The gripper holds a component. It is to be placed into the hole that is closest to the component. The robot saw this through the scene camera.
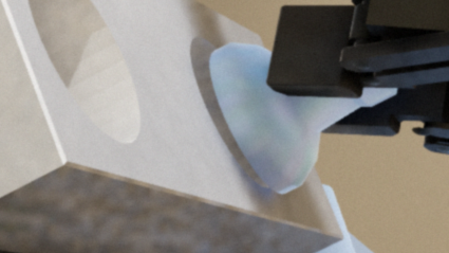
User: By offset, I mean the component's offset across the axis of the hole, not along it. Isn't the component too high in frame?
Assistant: No
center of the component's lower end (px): [250, 121]
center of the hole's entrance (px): [234, 111]
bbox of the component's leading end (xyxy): [209, 50, 289, 193]
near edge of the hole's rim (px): [213, 122]
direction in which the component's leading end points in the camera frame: [-0.87, 0.43, 0.23]
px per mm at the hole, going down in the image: 4.5
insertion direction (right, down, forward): [-0.87, 0.43, 0.23]
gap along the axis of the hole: 2.7 mm
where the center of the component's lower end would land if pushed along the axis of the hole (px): [240, 127]
